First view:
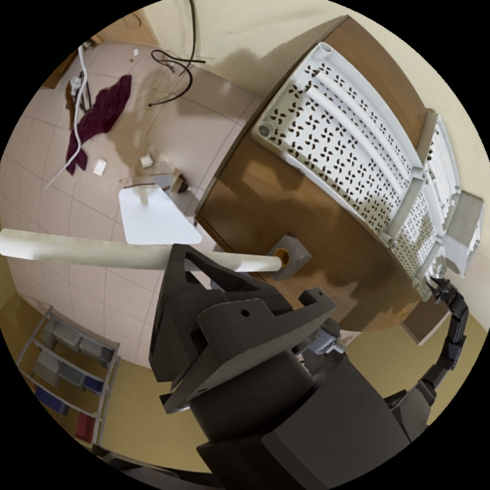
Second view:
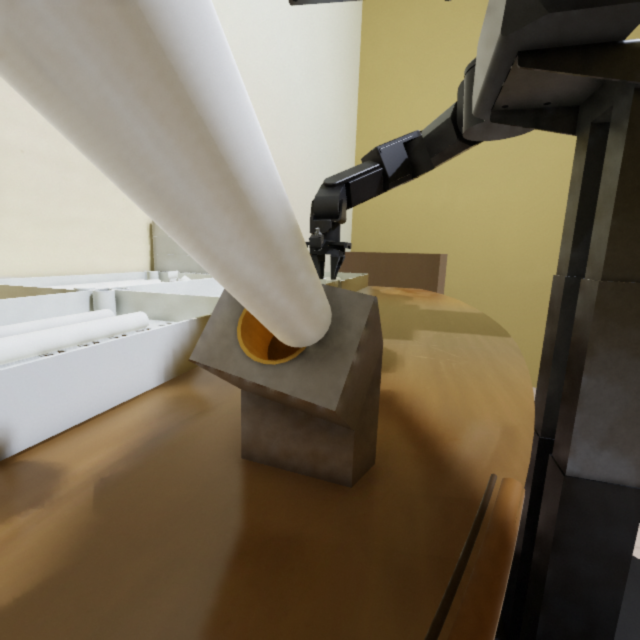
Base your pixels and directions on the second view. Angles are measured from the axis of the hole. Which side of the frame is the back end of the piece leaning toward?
Right

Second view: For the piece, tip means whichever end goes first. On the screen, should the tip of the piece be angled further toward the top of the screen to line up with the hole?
No

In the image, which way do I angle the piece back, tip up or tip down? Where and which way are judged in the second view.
Tip down

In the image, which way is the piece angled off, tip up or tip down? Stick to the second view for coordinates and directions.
Tip up

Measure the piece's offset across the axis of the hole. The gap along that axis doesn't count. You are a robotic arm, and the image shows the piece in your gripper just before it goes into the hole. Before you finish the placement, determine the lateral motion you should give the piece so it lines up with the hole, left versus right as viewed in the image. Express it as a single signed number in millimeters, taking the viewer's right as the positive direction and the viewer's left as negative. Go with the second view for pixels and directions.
-8.7 mm

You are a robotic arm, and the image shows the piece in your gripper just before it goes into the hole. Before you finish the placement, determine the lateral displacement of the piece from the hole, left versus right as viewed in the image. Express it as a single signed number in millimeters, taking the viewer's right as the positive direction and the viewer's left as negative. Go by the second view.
+8.7 mm
